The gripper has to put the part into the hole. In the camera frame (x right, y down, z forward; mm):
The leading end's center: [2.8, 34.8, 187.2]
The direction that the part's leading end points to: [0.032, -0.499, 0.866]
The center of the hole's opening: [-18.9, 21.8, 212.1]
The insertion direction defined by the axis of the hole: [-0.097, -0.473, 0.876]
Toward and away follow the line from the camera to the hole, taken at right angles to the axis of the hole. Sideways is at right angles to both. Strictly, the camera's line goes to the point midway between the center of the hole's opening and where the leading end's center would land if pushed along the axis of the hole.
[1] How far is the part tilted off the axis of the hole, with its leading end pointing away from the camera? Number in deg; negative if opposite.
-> -1
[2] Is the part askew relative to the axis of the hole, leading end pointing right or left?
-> Right
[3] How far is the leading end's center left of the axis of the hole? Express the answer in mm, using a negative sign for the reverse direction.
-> -18.8
